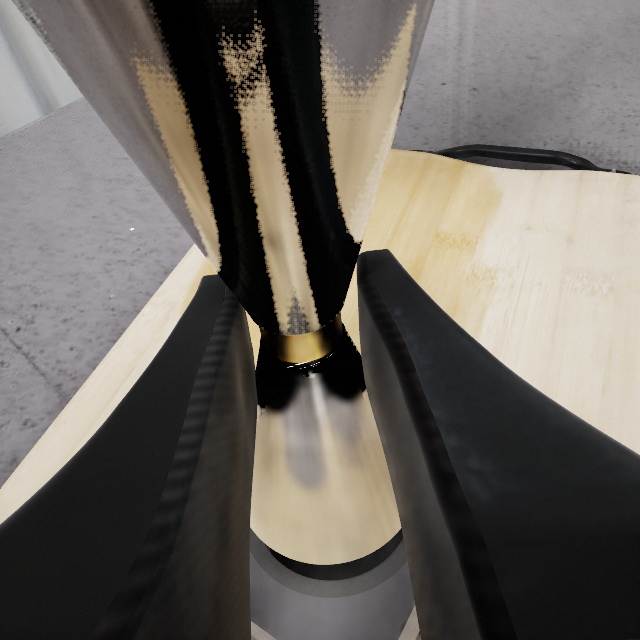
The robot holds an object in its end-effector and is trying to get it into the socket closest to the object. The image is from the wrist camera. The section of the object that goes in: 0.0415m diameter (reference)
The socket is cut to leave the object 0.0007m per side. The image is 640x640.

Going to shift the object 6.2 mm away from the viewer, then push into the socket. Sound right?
Yes. It's already straight, so go ahead.
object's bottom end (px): [327, 473]
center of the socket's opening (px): [332, 497]
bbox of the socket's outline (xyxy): [254, 428, 412, 580]
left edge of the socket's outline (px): [254, 517]
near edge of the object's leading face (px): [348, 562]
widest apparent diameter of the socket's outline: 159 px
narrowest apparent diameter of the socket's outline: 150 px
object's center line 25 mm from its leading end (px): [316, 410]
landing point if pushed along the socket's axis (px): [338, 518]
